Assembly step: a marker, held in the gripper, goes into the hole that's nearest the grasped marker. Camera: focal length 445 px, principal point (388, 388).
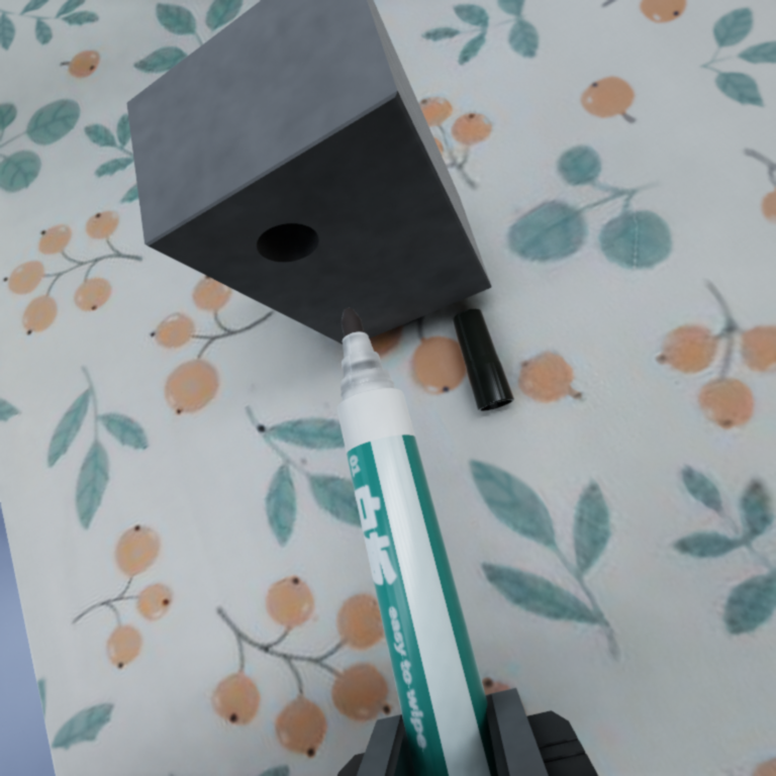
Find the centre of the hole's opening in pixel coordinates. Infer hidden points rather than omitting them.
(288, 243)
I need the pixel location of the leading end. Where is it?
(348, 309)
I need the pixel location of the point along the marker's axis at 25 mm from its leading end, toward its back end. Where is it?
(369, 398)
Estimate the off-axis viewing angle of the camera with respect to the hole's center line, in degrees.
55
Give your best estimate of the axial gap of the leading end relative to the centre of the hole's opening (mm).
28.0
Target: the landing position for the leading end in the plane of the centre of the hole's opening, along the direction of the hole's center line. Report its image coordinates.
(324, 218)
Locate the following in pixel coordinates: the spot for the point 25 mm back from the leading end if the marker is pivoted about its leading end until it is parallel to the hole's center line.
(371, 400)
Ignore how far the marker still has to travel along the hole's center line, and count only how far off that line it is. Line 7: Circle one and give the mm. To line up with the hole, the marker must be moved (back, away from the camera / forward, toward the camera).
Back, away from the camera, 7.8 mm
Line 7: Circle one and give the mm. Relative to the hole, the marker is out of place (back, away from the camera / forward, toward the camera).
Forward, toward the camera, 7.8 mm
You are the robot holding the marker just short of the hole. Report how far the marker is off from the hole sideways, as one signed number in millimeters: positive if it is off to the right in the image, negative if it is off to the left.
+11.6 mm
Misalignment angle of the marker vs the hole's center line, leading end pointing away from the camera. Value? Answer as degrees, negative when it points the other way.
4
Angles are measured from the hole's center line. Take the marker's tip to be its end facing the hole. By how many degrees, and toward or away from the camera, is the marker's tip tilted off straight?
4 degrees, away from the camera.
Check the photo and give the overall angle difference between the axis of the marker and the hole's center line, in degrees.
4
